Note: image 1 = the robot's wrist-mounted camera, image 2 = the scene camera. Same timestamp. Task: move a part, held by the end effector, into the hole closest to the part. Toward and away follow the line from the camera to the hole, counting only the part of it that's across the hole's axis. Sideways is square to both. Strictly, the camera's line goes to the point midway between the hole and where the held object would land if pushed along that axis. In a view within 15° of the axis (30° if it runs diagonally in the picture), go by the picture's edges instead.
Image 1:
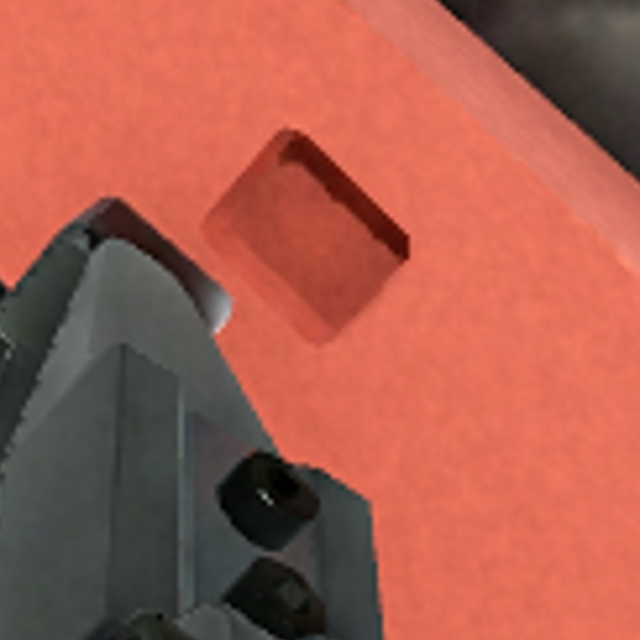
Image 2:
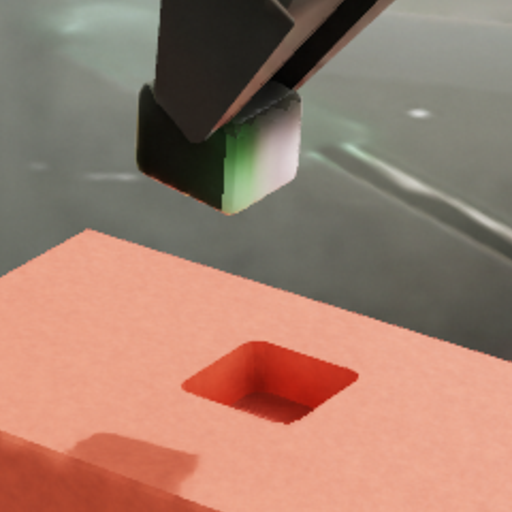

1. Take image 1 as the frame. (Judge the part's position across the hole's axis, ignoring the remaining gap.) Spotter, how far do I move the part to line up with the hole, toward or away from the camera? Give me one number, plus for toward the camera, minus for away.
+5 mm
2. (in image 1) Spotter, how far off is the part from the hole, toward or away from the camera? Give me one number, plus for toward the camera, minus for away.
-5 mm
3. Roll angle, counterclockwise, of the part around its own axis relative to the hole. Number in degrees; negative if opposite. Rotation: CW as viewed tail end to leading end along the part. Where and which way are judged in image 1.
-0.1
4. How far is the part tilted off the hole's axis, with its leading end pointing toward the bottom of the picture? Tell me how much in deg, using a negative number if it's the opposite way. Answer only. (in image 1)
-9.1
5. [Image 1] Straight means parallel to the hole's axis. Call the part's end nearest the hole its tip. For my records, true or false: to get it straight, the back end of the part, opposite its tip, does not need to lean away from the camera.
False
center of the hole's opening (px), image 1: (303, 237)
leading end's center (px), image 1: (135, 292)
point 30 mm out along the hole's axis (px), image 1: (162, 290)
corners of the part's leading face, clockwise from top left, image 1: (113, 183), (245, 299), (157, 400), (29, 285)
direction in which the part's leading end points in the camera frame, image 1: [0.40, -0.17, 0.90]
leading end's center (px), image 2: (216, 177)
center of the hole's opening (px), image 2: (270, 380)
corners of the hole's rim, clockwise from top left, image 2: (173, 387), (253, 337), (366, 374), (288, 427)
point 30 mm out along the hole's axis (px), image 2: (255, 131)
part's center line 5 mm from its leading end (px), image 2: (218, 136)
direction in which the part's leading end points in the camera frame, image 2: [-0.09, 0.79, 0.60]
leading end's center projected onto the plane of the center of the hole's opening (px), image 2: (230, 388)
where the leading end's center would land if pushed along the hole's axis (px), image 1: (257, 247)
